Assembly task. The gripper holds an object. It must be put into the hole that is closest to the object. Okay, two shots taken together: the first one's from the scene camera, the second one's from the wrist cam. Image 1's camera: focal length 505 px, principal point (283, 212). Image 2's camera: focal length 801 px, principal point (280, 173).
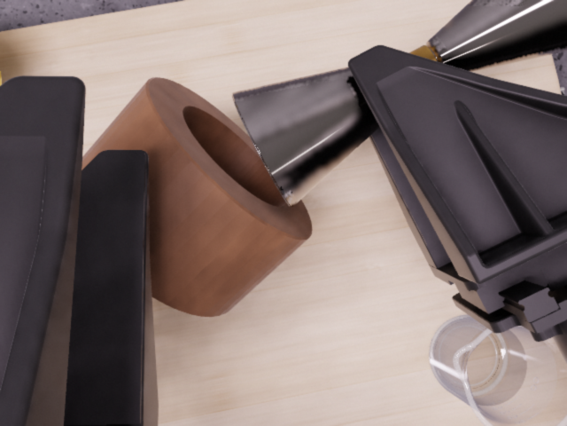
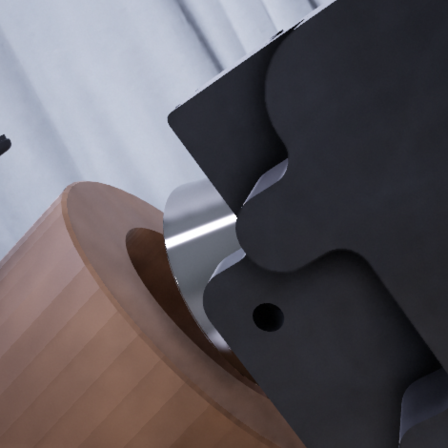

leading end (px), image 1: (261, 151)
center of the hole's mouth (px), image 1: (236, 155)
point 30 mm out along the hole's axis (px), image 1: (294, 96)
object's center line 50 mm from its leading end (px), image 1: (387, 85)
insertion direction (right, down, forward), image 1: [-0.70, 0.66, 0.27]
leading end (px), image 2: (239, 284)
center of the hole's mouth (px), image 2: (220, 312)
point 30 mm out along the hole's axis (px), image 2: (319, 207)
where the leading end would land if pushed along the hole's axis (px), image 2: (210, 315)
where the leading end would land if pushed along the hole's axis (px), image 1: (245, 167)
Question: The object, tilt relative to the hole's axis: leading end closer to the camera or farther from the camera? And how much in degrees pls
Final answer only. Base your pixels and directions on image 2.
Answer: farther, 13.4 deg
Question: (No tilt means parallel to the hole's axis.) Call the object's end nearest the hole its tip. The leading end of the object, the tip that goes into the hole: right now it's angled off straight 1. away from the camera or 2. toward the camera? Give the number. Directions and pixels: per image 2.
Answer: 1
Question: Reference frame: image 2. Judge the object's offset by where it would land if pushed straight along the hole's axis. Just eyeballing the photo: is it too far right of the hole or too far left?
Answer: It's too far left.
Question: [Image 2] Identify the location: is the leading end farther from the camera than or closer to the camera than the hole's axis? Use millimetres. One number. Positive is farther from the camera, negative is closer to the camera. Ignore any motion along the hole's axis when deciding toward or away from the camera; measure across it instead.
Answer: -6.3
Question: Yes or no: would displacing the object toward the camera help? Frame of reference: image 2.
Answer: No
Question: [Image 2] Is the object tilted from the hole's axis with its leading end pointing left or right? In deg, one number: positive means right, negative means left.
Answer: -14.3
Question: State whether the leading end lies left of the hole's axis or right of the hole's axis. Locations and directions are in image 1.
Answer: right
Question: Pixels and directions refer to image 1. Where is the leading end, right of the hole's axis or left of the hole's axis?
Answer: right
